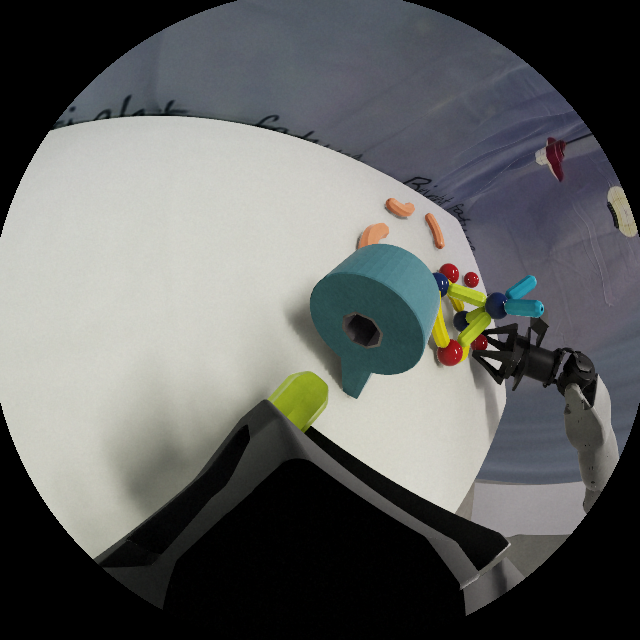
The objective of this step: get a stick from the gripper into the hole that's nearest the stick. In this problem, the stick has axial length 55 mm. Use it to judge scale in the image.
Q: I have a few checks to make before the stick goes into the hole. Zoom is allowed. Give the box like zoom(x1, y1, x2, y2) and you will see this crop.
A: zoom(230, 270, 390, 430)
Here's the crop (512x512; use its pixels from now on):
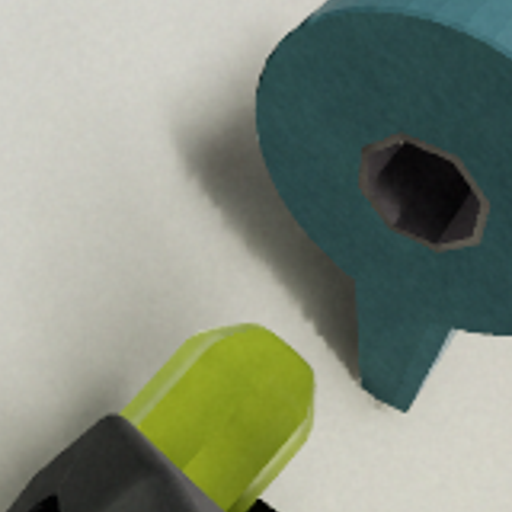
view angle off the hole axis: 50.0°
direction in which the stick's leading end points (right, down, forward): [0.64, -0.69, 0.35]

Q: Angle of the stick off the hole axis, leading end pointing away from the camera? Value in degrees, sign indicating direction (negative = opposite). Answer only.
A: -14.6
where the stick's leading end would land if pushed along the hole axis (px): [420, 171]

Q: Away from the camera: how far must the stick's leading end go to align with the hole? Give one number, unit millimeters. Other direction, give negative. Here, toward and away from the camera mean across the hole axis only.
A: 5

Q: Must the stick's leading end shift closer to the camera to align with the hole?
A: no
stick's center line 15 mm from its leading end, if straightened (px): [210, 438]
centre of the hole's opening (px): [421, 195]
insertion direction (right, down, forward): [0.56, -0.59, 0.58]
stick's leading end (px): [283, 348]
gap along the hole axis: 37 mm
